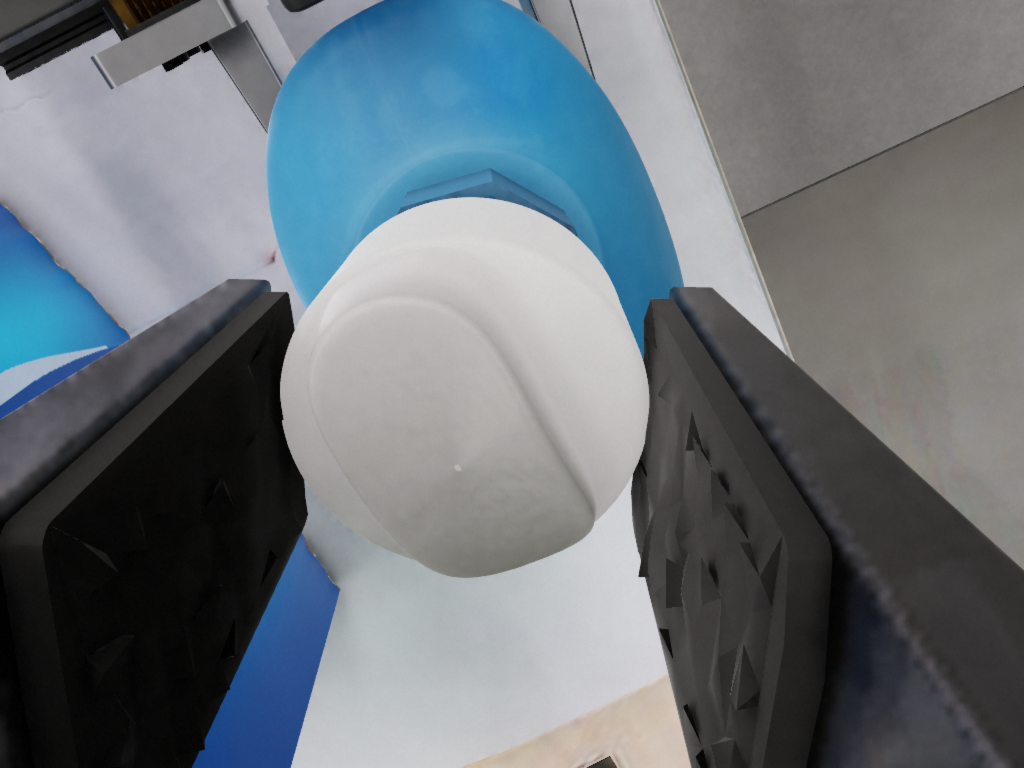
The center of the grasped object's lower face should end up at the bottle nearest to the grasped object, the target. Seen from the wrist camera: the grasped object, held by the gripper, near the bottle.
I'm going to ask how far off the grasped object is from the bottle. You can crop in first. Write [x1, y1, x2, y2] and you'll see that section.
[150, 100, 650, 600]
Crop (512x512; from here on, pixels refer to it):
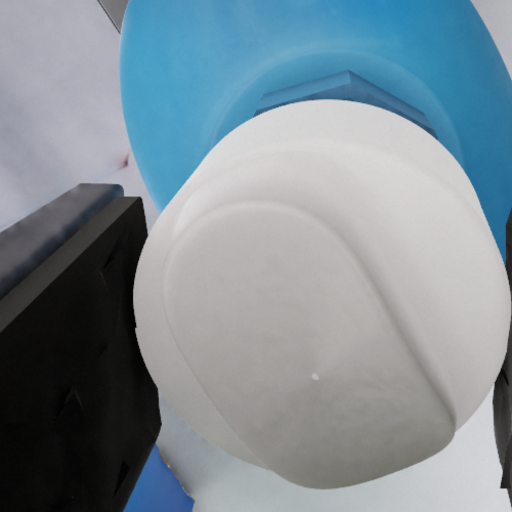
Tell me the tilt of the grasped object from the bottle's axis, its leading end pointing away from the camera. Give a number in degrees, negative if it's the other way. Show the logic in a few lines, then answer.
Leading end at (331, 254)
20 mm back along its center line: (318, 349)
If it were straight, that would be at (332, 333)
The difference has a component of 15.7 px farther from the camera
At about 11.41 px/mm, that's 15.7 / 11.41 = 1.4 mm
Its rear end leans asin(1.4 / 20) = 4° that way, so its leading end points closer to the camera
=> -4
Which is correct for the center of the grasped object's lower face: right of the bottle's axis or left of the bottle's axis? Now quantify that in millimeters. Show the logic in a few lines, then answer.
Leading end at (331, 254), bottle at (336, 208)
Gap along the axis ≈ 7.8 mm
Pushed straight on, it lands at (331, 232)
Its miss has a component of 5.7 px left
Scale that way ≈ 9.18 px/mm
Offset = 5.7 / 9.18 = 0.6 mm
=> left, 0.6 mm
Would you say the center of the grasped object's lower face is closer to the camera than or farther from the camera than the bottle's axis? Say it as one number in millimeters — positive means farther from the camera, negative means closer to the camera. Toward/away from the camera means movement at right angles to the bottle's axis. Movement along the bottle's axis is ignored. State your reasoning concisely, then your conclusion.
Leading end at (331, 254), bottle at (336, 208)
Gap along the axis ≈ 7.8 mm
Pushed straight on, it lands at (331, 232)
Its miss has a component of 24.2 px farther from the camera
Scale that way ≈ 8.84 px/mm
Offset = 24.2 / 8.84 = 2.7 mm
=> 2.7
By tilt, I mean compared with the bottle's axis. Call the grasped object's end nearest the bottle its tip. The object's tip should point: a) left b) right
a
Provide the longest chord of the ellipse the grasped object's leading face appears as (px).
311 px
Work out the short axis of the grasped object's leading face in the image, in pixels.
287 px
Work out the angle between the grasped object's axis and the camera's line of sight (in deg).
22°
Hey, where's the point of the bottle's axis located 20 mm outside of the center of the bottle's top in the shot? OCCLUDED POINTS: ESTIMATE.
(338, 268)
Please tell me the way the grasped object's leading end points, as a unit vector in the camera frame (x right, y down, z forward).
[0.01, -0.42, 0.91]
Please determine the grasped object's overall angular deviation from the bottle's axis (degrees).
5°
